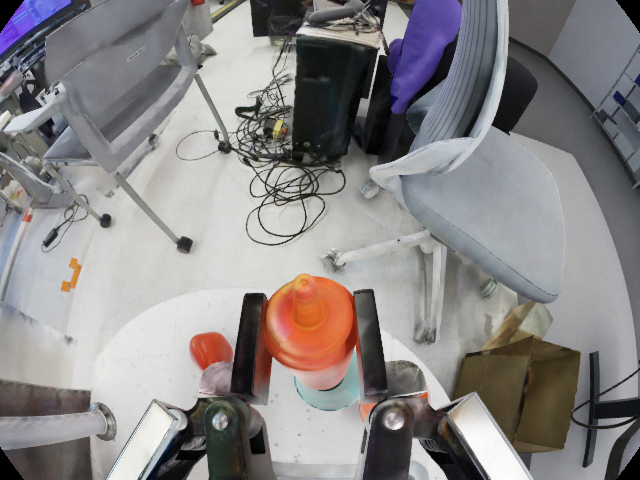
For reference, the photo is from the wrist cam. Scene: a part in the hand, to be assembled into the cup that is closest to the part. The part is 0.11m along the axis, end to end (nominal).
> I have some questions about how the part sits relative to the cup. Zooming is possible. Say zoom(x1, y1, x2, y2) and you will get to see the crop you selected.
zoom(240, 280, 430, 470)
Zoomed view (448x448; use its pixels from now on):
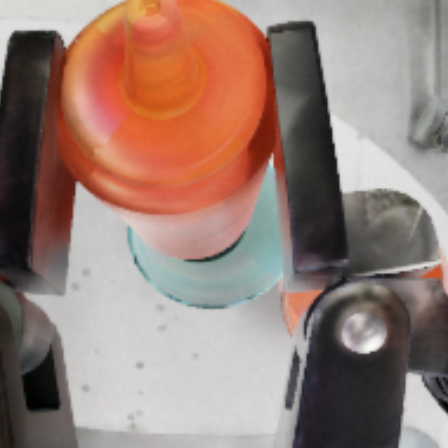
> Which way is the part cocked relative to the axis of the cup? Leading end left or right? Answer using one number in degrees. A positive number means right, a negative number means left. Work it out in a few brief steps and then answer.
Leading end at (190, 198)
50 mm back along its center line: (185, 172)
If it were straight, that would be at (203, 201)
The difference has a component of 18.2 px left
At about 5.21 px/mm, that's 18.2 / 5.21 = 3.5 mm
Its tail end leans asin(3.5 / 50) = 4° that way, so its leading end points right
=> 4
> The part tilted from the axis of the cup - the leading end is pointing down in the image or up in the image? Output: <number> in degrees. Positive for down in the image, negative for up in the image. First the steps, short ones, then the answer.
Leading end at (190, 198)
50 mm back along its center line: (185, 172)
If it were straight, that would be at (203, 201)
The difference has a component of 29.3 px up in the image
At about 5.04 px/mm, that's 29.3 / 5.04 = 5.8 mm
Its tail end leans asin(5.8 / 50) = 7° that way, so its leading end points down in the image
=> 7
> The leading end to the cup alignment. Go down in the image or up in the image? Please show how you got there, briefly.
Leading end at (190, 198), cup at (215, 228)
Gap along the axis ≈ 5.6 mm
Pushed straight in, it lands at (189, 198)
Its miss has a component of 30.5 px up in the image
Scale that way ≈ 3.46 px/mm
Offset = 30.5 / 3.46 = 8.8 mm
=> down
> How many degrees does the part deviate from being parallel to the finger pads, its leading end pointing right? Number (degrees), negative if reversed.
-3
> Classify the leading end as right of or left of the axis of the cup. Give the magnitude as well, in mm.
7.2 mm left
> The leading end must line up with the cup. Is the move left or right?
right
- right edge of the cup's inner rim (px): (297, 225)
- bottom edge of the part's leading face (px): (190, 259)
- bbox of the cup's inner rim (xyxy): [131, 150, 296, 305]
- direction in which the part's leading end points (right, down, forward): [0.02, 0.55, 0.84]
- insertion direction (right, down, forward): [-0.05, 0.45, 0.89]
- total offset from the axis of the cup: 11.4 mm
